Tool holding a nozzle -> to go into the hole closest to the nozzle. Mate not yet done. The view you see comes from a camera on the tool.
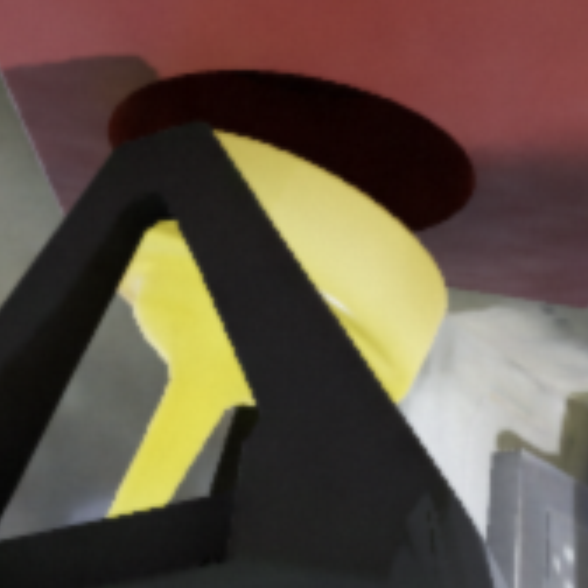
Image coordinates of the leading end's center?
(284, 238)
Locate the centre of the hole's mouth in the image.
(289, 169)
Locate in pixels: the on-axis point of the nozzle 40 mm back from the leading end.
(160, 462)
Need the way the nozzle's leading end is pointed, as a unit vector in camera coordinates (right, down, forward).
[0.44, -0.76, 0.48]
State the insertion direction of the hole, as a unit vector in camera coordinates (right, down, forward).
[0.15, -0.88, 0.46]
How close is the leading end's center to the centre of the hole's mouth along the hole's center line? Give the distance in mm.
9.1 mm
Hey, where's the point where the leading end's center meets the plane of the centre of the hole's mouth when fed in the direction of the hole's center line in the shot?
(292, 188)
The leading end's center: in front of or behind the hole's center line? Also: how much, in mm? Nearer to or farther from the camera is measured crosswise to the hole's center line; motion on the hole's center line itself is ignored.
Behind, 6.9 mm
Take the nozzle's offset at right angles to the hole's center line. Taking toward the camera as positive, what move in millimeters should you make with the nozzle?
6.9 mm
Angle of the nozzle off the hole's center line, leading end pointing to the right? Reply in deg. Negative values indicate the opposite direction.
17.9
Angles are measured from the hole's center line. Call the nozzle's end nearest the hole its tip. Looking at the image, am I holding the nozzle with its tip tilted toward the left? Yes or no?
No
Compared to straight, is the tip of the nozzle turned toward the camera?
No
